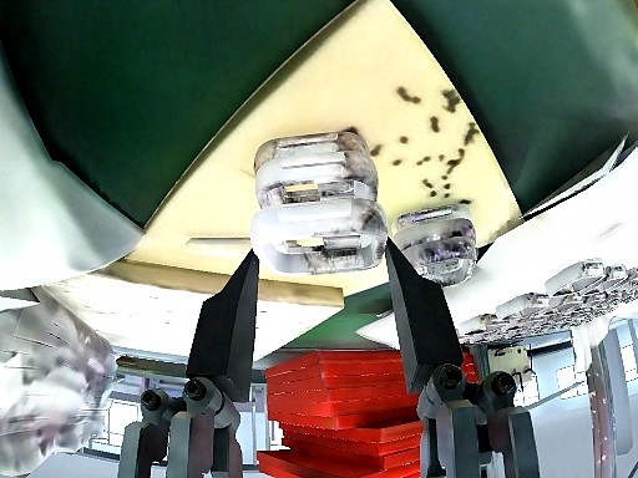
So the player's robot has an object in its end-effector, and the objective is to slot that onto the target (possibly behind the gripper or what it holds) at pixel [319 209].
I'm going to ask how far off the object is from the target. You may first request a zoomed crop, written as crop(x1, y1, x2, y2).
crop(170, 100, 410, 340)
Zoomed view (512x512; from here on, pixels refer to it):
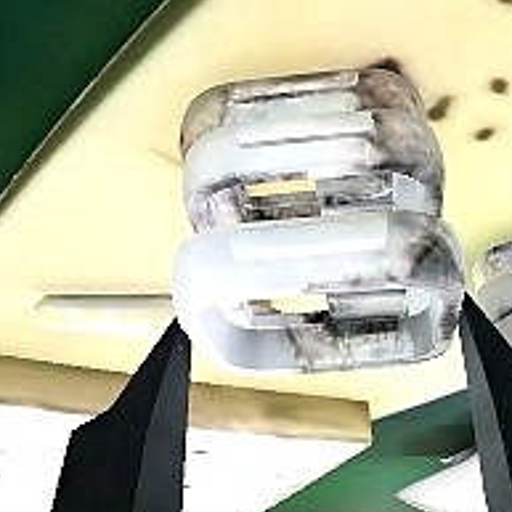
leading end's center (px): (321, 277)
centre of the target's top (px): (318, 234)
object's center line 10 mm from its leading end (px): (323, 327)
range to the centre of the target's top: 12.9 cm
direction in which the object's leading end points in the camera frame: [-0.04, -0.90, 0.42]

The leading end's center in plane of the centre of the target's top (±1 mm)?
no
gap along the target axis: 10 mm
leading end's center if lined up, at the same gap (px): (321, 279)
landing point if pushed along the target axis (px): (319, 232)

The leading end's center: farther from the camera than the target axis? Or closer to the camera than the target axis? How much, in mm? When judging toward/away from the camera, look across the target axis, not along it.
closer, 1 mm

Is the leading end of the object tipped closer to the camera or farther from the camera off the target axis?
closer

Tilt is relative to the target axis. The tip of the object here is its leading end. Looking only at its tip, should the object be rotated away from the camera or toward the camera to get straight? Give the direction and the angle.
Away from the camera, 4°
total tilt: 4 deg
